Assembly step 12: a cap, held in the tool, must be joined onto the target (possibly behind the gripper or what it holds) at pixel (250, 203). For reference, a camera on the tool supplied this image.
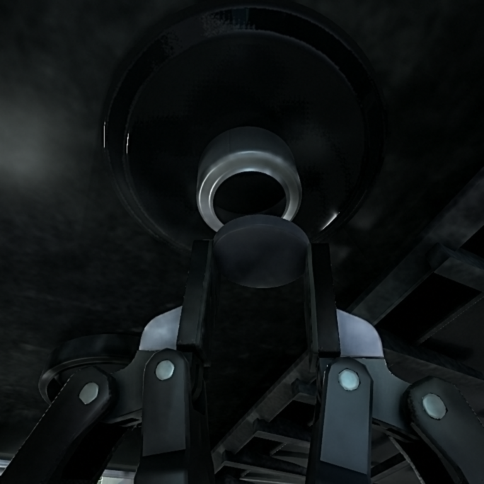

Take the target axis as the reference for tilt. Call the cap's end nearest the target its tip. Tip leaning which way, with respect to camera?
Toward the camera.
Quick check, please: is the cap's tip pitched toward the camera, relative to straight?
Yes
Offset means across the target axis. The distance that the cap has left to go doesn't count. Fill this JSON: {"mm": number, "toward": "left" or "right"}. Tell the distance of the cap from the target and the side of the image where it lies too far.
{"mm": 2.0, "toward": "right"}
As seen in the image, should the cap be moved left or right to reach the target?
Left
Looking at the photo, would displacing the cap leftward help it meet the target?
Yes
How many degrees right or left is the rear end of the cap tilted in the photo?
7° left.
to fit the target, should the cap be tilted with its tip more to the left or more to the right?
left
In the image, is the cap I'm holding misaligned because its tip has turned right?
Yes
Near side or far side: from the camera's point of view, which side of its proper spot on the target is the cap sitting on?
Far side
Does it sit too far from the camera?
Yes.
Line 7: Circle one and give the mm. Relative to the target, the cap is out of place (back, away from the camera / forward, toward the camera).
Back, away from the camera, 1.9 mm
